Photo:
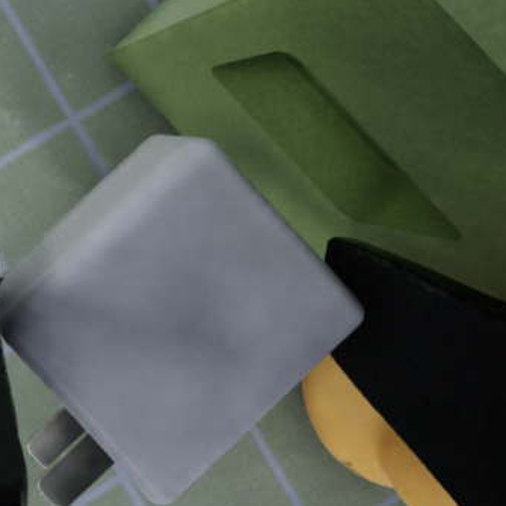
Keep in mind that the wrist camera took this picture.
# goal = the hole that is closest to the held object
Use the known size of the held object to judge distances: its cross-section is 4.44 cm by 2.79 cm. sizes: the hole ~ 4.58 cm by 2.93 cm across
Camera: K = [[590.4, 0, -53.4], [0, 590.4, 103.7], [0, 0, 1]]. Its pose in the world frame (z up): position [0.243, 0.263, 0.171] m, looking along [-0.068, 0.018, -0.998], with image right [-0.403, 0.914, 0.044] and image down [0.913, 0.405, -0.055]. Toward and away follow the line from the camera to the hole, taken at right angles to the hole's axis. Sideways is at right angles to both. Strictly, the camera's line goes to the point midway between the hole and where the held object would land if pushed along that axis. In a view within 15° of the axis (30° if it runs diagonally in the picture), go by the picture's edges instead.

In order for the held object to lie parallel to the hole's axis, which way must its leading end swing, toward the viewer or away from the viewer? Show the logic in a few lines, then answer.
If it were straight, the held object would be seen about 73° from end-on
It's seen about 75° from end-on
Its rear end leans 75 - 73 = 2° away from the viewer, so its leading end points toward the viewer
=> away
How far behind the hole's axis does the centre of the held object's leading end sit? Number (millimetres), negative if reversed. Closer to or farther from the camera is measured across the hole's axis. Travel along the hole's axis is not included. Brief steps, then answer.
Leading end at [255, 210], hole at [321, 145]
Gap along the axis ≈ 17.4 mm
Pushed straight in, it lands at [315, 150]
Its miss has a component of 8.8 px away from the viewer
Scale that way ≈ 2.16 px/mm
Offset = 8.8 / 2.16 = 4.1 mm
=> 4.1
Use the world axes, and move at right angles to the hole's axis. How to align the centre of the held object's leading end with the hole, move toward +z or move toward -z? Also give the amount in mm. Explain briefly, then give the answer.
Move toward the bottom of the picture ≈ 0.1 mm, along [0.36, 0.83, 0.44]
Move away from the viewer ≈ -4.1 mm, along [0.17, 0.40, -0.90]
z: 0.1 × 0.44 + -4.1 × -0.9 = 3.7 mm
=> 3.7 mm +z
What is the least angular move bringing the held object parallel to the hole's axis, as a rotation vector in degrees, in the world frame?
[-1, -2, 1]
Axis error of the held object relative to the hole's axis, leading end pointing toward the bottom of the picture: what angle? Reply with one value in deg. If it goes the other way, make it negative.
2
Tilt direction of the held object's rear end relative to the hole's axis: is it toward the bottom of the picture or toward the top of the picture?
up
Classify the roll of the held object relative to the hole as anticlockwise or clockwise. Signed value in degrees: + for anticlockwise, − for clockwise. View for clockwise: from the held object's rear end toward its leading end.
0
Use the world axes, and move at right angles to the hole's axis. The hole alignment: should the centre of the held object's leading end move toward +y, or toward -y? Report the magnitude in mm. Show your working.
Move toward the bottom of the picture ≈ 0.1 mm, along [0.36, 0.83, 0.44]
Move away from the viewer ≈ -4.1 mm, along [0.17, 0.40, -0.90]
y: 0.1 × 0.83 + -4.1 × 0.4 = -1.6 mm
=> 1.6 mm -y
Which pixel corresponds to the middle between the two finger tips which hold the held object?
[155, 280]
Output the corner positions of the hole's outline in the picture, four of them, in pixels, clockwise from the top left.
[205, 68], [288, 48], [472, 244], [348, 220]
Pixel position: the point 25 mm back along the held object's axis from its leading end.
[164, 295]
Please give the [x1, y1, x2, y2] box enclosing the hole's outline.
[205, 48, 472, 244]
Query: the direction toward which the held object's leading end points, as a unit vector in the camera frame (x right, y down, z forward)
[0.74, -0.67, 0.03]
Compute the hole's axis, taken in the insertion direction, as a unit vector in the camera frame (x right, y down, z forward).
[0.73, -0.68, 0.07]
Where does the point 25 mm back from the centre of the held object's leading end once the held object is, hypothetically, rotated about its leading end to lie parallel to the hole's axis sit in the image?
[167, 297]
